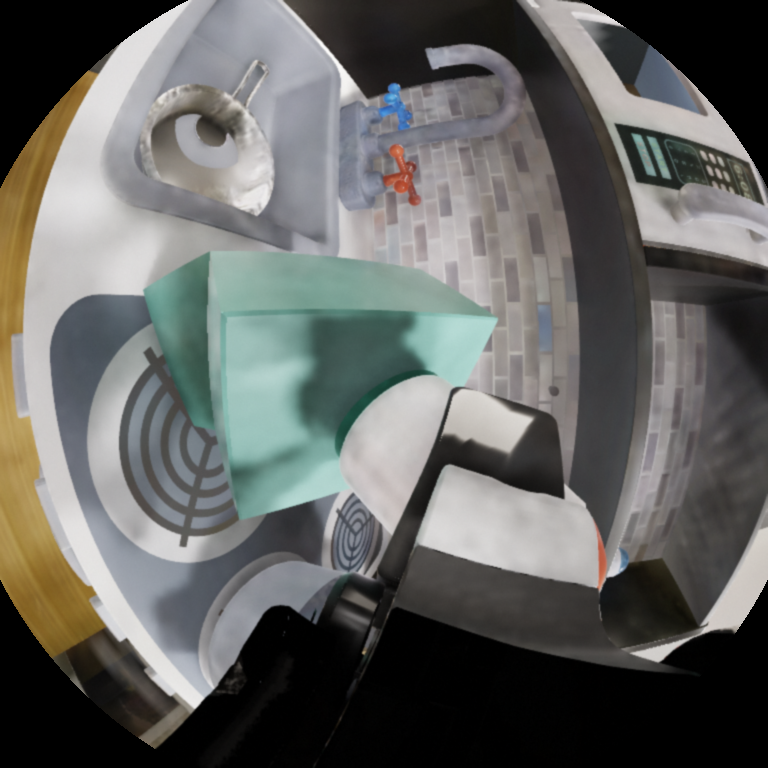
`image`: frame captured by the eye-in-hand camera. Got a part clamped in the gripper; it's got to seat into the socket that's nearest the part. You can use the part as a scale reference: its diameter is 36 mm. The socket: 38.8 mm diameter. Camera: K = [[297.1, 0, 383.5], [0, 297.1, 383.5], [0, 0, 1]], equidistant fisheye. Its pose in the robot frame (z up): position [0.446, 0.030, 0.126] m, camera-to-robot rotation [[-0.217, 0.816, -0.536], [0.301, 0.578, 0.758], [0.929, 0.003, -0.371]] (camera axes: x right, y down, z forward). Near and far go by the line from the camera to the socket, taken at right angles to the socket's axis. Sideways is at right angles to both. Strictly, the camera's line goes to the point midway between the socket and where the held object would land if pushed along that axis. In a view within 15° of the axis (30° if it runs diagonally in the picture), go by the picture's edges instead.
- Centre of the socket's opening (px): (393, 422)
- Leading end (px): (397, 432)
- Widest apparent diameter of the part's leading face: 139 px
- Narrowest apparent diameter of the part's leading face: 73 px
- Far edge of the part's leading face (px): (416, 455)
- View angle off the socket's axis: 60 degrees
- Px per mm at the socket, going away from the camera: 1.6
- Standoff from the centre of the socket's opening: 9.5 mm
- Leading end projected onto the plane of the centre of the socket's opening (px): (378, 408)
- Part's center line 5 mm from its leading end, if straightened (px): (408, 446)

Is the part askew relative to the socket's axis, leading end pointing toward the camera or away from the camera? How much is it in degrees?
Away, 3 degrees

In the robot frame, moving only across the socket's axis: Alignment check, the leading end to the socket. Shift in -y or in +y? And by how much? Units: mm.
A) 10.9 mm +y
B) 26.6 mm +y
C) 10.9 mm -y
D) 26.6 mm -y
A

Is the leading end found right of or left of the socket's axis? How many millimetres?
Left, 0.9 mm

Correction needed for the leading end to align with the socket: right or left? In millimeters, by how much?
Right, 0.9 mm

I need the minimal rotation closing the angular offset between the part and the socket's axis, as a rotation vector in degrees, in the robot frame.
[-3, 5, 2]

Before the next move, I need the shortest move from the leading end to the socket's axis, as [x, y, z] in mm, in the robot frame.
[-1.6, 10.9, 0.7]

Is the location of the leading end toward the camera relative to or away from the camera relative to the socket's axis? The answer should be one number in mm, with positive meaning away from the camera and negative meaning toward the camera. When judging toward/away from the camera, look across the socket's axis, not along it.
-11.0

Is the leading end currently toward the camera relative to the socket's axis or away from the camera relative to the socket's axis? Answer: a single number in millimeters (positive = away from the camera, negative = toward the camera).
-11.0

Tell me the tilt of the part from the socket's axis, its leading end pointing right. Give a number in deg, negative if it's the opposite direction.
-6
